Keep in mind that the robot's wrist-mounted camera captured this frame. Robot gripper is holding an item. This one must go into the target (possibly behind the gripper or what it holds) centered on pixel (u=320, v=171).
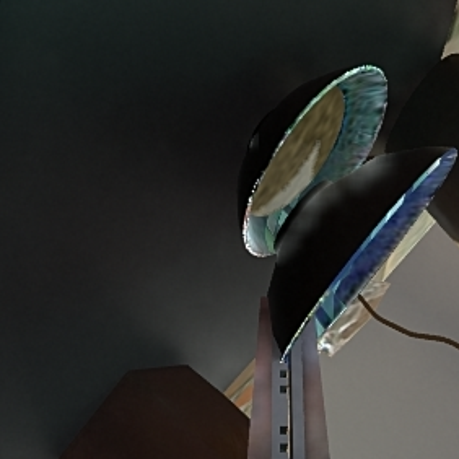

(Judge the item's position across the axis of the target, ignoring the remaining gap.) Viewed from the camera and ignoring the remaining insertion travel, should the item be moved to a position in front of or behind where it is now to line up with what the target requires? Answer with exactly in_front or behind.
behind
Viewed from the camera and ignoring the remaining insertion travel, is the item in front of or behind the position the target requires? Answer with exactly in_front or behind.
in_front
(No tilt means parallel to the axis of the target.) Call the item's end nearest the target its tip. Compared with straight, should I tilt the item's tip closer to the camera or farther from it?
Farther from the camera.
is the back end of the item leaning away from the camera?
yes
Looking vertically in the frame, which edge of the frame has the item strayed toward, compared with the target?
The bottom edge
